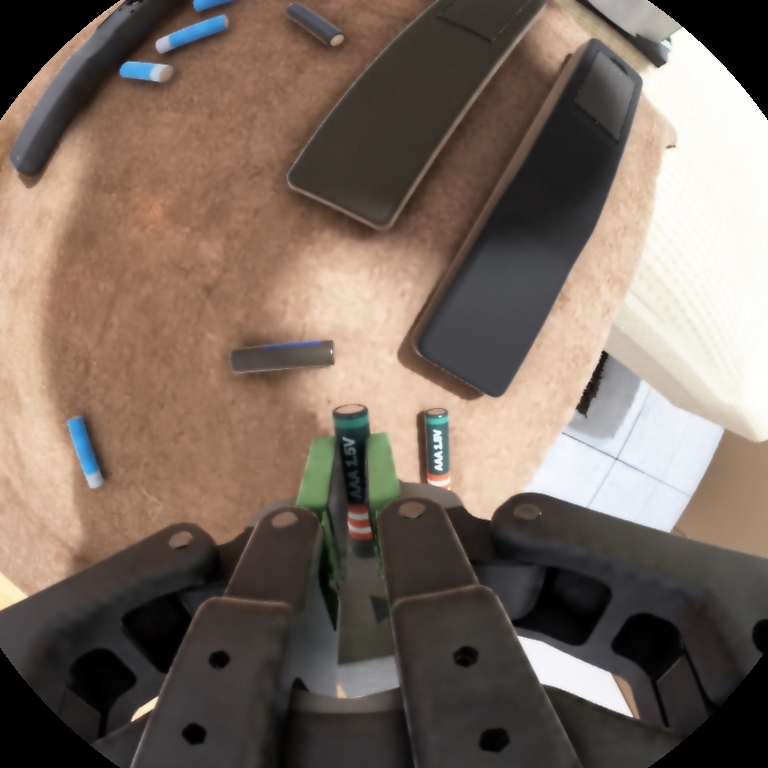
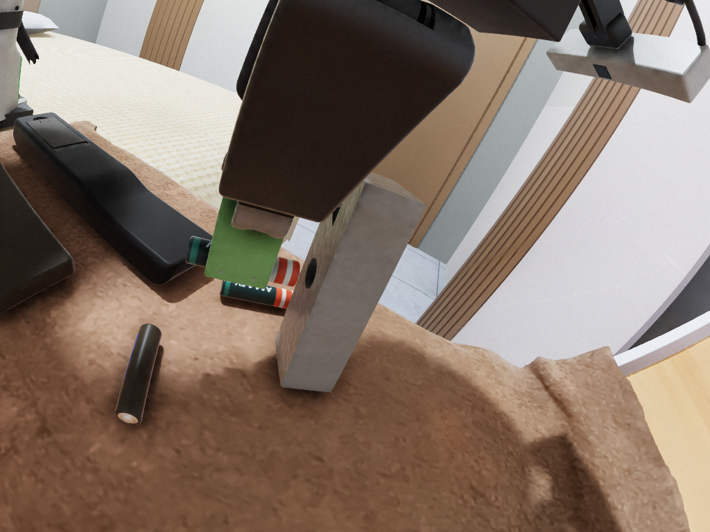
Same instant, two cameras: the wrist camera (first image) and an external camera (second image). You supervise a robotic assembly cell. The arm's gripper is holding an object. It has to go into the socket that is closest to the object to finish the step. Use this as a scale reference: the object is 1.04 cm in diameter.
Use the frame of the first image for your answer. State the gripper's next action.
Shift the object 2 mm toward the viewer. Then slide it straight in.
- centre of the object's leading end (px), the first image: (365, 532)
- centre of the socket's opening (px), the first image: (367, 545)
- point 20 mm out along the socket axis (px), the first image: (361, 498)
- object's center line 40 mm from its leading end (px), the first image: (351, 422)
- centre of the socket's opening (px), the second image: (310, 273)
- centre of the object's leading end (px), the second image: (298, 274)
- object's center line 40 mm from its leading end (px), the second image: (198, 251)
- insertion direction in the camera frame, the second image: [0.89, 0.23, 0.40]
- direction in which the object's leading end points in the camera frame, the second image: [0.89, 0.22, 0.40]
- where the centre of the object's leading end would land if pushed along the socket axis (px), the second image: (309, 277)
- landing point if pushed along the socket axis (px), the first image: (366, 542)

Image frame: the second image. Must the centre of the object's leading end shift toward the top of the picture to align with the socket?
yes

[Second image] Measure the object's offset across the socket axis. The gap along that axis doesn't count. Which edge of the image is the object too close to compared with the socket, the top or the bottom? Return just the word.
bottom
